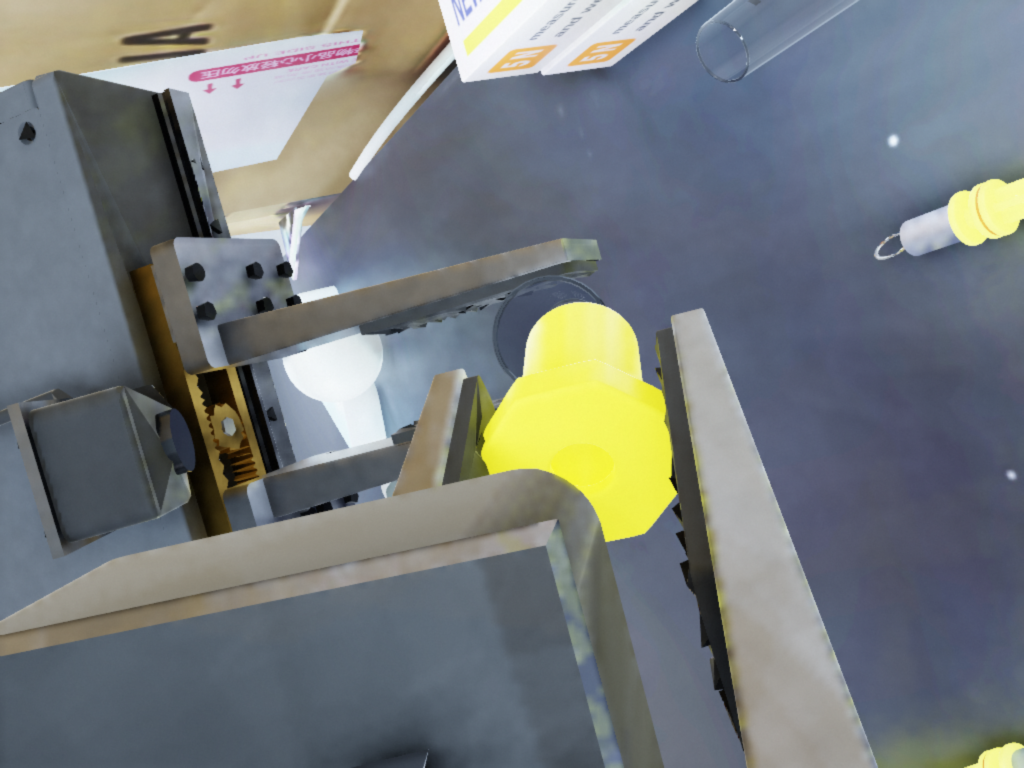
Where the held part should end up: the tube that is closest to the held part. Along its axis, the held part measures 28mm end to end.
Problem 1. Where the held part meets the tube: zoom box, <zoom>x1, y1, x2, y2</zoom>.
<zoom>400, 180, 750, 530</zoom>
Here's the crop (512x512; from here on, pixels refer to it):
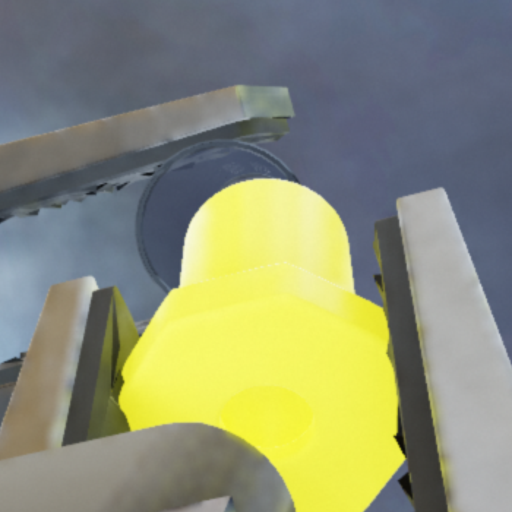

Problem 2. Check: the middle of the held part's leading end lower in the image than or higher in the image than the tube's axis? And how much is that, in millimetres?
1.9 mm lower

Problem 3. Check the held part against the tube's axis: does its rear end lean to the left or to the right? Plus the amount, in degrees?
1° right
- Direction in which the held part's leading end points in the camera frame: [0.06, -0.53, 0.85]

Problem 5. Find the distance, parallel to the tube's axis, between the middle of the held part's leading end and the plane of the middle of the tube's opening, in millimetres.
Hard to tell from nearly end-on: probably 6 to 21 mm. A look from the side would settle it.
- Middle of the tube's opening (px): (223, 228)

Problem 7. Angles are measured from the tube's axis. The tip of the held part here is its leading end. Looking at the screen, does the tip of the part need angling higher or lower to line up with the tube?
Lower

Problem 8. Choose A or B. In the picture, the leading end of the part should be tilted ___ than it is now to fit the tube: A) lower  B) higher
A
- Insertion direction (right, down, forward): [0.09, -0.06, 0.99]
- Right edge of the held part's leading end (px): (348, 249)
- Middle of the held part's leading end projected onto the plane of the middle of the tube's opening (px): (267, 246)
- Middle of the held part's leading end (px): (266, 249)
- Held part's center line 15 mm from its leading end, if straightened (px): (263, 254)
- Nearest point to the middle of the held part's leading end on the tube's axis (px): (217, 230)
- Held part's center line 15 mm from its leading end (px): (266, 334)
